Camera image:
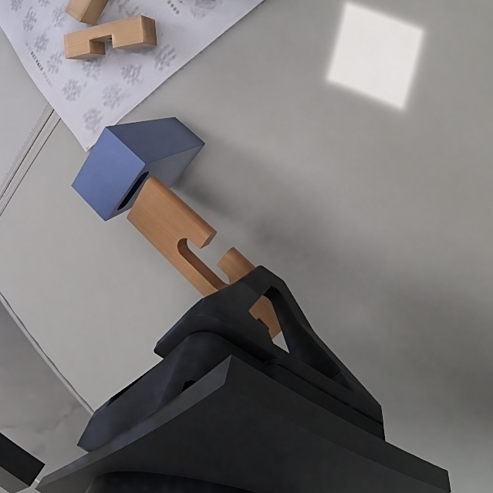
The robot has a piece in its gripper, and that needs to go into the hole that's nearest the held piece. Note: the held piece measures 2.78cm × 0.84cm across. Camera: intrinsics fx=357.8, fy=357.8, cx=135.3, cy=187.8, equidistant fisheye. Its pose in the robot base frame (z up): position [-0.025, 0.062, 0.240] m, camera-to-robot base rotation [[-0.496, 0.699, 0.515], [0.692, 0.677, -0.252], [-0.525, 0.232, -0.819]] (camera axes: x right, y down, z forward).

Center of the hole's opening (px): [132, 191]
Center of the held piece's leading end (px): [141, 198]
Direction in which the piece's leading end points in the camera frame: [-0.64, -0.61, 0.46]
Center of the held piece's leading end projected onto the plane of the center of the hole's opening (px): [130, 187]
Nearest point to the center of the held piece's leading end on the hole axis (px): [143, 201]
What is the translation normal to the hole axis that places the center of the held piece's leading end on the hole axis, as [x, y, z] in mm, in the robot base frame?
[4.9, 0.0, -6.6]
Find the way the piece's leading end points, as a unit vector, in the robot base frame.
[0.13, -0.98, -0.18]
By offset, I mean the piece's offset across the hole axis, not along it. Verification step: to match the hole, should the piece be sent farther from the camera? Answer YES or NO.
YES
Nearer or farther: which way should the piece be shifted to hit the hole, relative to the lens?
Farther
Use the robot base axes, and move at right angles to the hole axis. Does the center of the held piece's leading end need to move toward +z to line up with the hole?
No
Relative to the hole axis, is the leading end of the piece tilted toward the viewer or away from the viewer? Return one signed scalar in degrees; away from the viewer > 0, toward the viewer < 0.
+13
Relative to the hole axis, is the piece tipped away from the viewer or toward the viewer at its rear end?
Toward
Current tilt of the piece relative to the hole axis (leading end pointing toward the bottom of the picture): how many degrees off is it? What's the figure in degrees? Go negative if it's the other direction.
+1
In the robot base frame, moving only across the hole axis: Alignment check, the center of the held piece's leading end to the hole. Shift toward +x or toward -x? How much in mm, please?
+x, 5 mm
